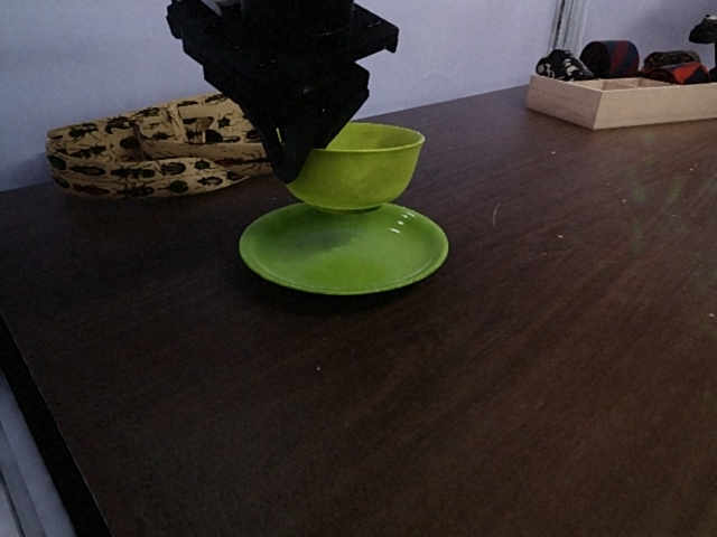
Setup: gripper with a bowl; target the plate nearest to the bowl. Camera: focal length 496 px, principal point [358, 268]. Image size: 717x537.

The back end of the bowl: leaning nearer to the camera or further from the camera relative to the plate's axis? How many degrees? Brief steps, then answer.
If it were straight, the bowl would be seen about 68° from end-on
It's seen about 73° from end-on
Its back end leans 73 - 68 = 5° further from the camera, so its leading end points nearer to the camera
Answer: 5° further
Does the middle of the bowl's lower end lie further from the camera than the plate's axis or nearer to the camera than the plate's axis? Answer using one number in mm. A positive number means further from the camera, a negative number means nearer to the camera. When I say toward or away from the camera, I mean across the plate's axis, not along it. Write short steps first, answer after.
Leading end at [346, 202], plate at [344, 237]
Gap along the axis ≈ 17.6 mm
Pushed straight in, it lands at [346, 223]
Its miss has a component of 13.8 px further from the camera
Scale that way ≈ 0.57 px/mm
Offset = 13.8 / 0.57 = 24.2 mm
Answer: +24.2
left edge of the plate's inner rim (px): [246, 237]
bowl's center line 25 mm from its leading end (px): [346, 170]
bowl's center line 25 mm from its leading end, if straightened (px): [346, 170]
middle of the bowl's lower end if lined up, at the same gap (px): [344, 215]
